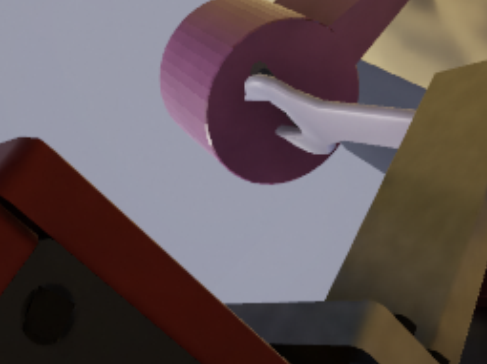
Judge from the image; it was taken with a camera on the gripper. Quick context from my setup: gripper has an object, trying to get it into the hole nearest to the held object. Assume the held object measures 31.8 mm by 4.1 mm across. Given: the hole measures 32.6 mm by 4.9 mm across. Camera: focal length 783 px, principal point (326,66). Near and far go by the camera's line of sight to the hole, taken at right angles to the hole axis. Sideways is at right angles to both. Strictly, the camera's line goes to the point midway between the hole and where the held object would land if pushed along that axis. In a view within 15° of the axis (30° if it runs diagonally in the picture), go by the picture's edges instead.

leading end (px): (262,111)
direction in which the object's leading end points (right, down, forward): [-0.57, -0.02, 0.82]
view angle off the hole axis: 34.1°
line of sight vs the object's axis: 30.1°
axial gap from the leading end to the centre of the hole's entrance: 15.4 mm
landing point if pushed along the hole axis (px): (240,97)
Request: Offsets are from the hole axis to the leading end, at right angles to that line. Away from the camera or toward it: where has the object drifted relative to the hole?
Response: Toward it
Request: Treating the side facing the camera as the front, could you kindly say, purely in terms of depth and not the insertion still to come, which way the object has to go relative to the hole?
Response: Toward the back
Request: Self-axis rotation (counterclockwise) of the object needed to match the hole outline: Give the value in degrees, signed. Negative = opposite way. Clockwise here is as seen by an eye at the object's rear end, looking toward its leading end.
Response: 1.4
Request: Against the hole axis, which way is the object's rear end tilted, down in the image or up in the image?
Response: up
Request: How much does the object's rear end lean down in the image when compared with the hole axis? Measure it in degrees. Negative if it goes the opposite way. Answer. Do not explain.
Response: -13.2
